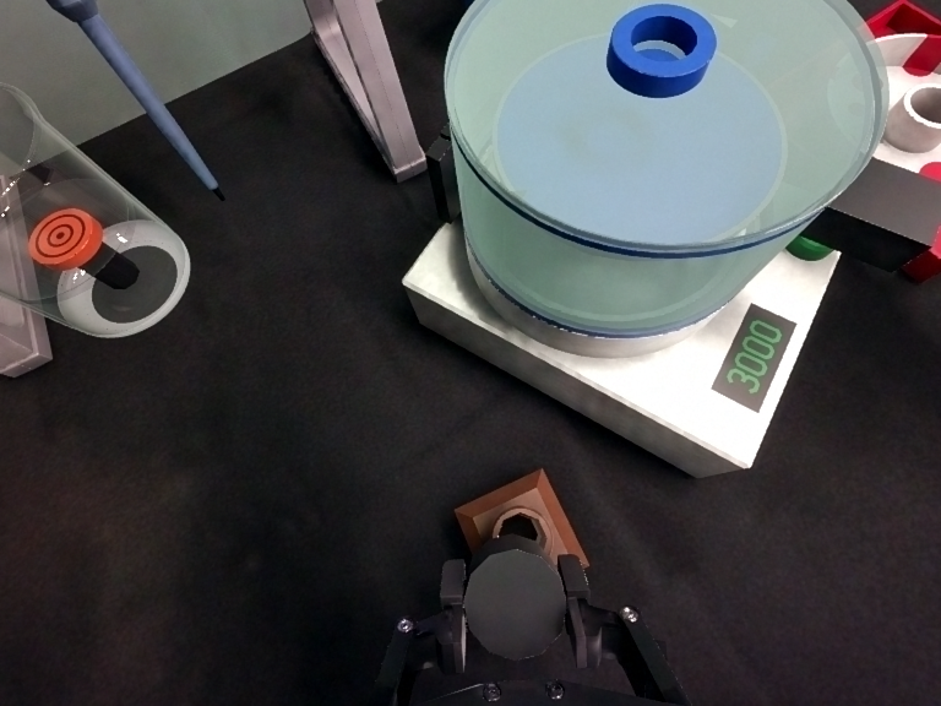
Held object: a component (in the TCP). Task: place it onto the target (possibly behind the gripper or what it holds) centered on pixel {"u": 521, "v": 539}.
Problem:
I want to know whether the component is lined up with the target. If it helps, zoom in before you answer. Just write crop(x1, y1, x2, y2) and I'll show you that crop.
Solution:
crop(380, 416, 670, 706)
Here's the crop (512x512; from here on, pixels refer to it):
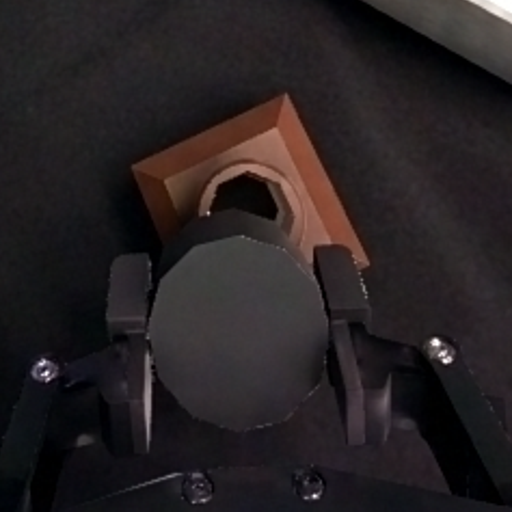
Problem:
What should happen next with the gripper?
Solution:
Tilt the component's rear end 11° up in the image, pivoting on its leading end. Shift the component 5 mm right and 15 mm up in the image. Then slide it straight on.
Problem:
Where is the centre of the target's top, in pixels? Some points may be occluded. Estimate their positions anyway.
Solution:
x=250, y=217
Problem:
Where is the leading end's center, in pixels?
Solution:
x=232, y=293
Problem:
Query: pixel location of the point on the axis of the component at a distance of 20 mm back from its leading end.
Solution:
x=238, y=327
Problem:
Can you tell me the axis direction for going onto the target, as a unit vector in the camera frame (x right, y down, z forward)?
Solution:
[0.07, 0.34, 0.94]
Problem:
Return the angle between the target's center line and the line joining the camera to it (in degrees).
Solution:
3°
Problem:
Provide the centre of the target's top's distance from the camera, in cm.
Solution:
20.1 cm
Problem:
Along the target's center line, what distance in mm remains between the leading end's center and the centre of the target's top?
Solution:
Can't tell exactly when looking along the axis: probably 0 to 14 mm. A look from the side would settle it.
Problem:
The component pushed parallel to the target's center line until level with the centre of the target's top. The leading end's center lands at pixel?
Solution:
x=232, y=289
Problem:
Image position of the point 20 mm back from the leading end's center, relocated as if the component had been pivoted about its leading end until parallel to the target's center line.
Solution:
x=234, y=306
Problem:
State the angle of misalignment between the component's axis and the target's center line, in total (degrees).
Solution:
11°
